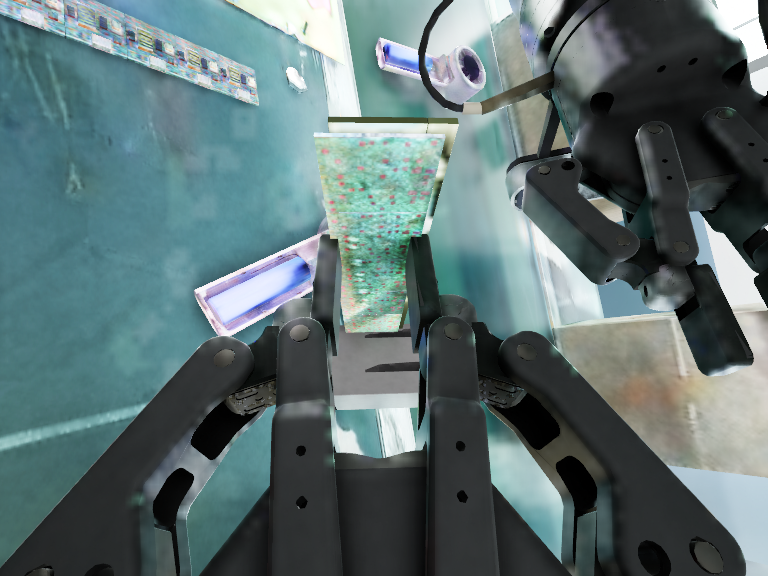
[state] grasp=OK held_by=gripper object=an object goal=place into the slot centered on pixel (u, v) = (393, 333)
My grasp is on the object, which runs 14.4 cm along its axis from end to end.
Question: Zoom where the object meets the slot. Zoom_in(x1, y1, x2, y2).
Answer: zoom_in(280, 180, 460, 360)
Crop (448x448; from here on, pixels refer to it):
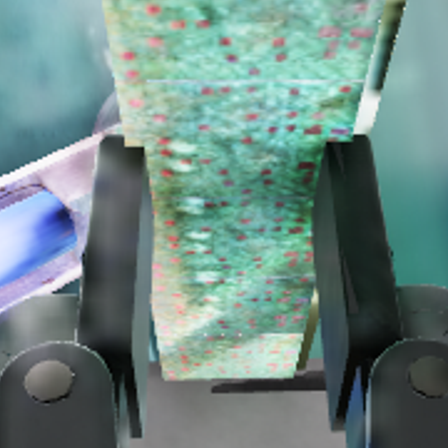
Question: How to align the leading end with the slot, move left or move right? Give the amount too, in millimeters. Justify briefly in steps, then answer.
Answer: Leading end at (234, 370), slot at (283, 381)
Gap along the axis ≈ 0.5 mm
Pushed straight in, it lands at (234, 371)
Its miss has a component of 49.9 px left
Scale that way ≈ 4.2 px/mm
Offset = 49.9 / 4.2 = 11.9 mm
So: right, 11.9 mm
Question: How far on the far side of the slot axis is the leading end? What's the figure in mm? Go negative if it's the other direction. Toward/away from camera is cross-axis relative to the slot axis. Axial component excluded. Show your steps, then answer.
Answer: Leading end at (234, 370), slot at (283, 381)
Gap along the axis ≈ 0.5 mm
Pushed straight in, it lands at (234, 371)
Its miss has a component of 3.4 px farther from the camera
Scale that way ≈ 3.98 px/mm
Offset = 3.4 / 3.98 = 0.9 mm
So: 0.9
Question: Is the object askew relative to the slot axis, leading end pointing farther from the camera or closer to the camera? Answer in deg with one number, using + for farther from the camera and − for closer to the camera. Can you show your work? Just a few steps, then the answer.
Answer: If it were straight, the object would be seen about 20° from end-on
It's seen about 19° from end-on
Its back end leans 20 - 19 = 1° closer to the camera, so its leading end points farther from the camera
So: 1
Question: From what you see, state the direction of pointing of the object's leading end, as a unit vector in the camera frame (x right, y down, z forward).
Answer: [-0.04, 0.43, 0.90]
